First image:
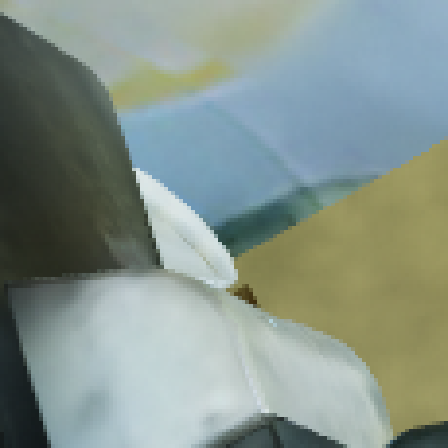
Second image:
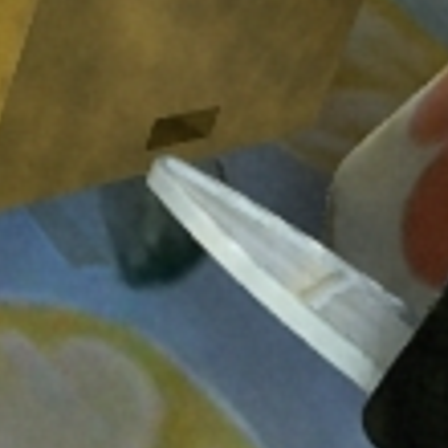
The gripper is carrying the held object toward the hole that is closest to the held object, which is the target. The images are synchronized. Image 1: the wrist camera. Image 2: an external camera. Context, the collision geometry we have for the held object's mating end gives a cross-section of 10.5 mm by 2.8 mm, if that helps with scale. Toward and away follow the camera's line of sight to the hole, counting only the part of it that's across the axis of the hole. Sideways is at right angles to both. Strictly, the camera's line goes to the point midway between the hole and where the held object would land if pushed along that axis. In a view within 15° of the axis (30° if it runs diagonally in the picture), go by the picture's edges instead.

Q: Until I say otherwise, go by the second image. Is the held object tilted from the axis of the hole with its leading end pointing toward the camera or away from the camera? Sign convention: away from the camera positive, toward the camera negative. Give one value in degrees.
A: -5

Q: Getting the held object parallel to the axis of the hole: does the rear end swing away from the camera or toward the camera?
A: toward

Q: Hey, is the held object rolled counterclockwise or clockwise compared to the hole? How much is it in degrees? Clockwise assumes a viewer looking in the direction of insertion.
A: counterclockwise, 1°

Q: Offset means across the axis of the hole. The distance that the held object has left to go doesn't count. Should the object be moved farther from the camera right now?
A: Yes

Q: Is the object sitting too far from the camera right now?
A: No

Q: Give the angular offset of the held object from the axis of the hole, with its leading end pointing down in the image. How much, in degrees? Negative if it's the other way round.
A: -2

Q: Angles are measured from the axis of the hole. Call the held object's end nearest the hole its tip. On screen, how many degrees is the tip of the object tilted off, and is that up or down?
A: 2°, up

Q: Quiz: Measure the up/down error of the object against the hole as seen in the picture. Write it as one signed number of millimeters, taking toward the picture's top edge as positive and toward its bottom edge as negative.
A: -5 mm

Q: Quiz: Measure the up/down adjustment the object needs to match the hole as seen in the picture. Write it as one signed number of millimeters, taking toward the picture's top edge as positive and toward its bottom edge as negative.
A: +5 mm
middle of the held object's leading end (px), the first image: (223, 276)
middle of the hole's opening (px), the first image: (203, 329)
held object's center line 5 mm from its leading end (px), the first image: (192, 263)
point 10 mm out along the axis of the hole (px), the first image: (148, 308)
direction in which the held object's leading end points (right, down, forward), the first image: [0.52, 0.40, 0.76]
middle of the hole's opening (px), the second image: (183, 128)
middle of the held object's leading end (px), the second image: (154, 165)
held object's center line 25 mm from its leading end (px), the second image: (351, 318)
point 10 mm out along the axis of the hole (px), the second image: (256, 178)
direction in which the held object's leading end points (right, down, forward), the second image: [-0.74, -0.47, 0.48]
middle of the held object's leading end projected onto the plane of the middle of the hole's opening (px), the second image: (150, 162)
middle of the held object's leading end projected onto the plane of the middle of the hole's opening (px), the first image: (226, 278)

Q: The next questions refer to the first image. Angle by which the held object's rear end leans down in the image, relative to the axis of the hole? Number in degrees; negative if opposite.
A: 0
